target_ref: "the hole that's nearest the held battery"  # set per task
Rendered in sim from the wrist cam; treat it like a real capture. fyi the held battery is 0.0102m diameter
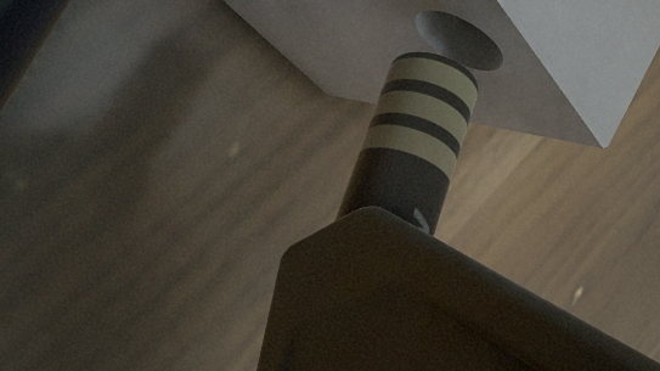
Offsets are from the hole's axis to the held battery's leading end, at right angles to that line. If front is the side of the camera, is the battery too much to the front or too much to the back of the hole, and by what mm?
Too much to the front, 2 mm.
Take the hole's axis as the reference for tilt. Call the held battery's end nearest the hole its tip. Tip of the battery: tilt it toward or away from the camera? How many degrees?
Toward, 9°
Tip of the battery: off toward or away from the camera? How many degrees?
Away, 9°
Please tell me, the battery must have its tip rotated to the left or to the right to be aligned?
To the right.
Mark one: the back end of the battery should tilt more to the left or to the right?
left
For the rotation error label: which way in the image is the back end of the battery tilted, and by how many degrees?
Right, 10°
